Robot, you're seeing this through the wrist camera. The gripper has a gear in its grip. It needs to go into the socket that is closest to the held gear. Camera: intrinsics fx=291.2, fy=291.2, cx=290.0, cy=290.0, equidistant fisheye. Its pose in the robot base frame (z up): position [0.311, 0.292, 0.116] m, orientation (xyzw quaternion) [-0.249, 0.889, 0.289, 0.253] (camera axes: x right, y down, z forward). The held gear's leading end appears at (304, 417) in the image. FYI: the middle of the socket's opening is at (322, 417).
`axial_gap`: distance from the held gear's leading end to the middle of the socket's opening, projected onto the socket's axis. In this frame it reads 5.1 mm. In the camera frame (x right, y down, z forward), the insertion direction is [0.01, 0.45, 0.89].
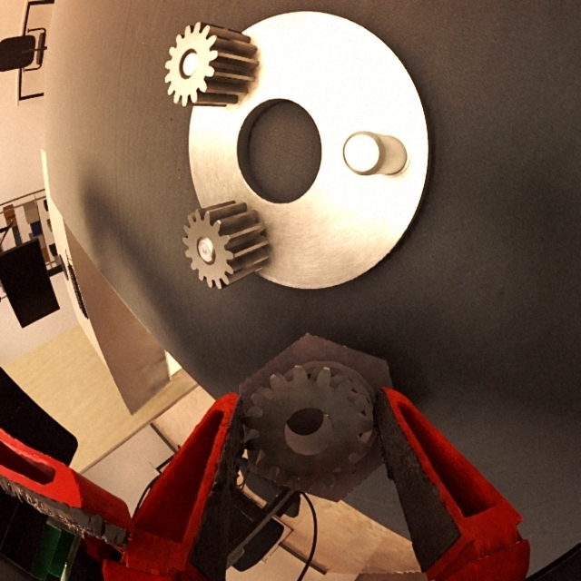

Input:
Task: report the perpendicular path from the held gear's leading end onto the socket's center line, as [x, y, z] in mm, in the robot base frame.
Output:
[-5.6, -2.3, -4.5]

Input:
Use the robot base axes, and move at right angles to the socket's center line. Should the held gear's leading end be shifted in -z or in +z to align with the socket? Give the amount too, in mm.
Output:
4.5 mm -z

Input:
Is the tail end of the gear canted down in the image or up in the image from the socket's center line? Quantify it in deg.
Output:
13° down

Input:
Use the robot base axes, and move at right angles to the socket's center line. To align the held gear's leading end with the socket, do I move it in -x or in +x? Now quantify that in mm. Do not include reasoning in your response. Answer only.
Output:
5.6 mm -x

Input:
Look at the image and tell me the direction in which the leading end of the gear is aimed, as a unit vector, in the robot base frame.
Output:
[0.16, 0.80, -0.58]

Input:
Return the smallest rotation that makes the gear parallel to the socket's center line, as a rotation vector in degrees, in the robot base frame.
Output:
[9, 4, 8]

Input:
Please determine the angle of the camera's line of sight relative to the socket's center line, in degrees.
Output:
6

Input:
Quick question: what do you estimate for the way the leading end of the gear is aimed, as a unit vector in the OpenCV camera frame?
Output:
[-0.01, 0.25, 0.97]

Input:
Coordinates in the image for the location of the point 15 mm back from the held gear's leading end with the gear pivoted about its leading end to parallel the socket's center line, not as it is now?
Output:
(306, 415)

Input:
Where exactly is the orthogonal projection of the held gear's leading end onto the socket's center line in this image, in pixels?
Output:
(323, 416)

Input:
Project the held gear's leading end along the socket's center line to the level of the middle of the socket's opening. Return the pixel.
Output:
(304, 417)
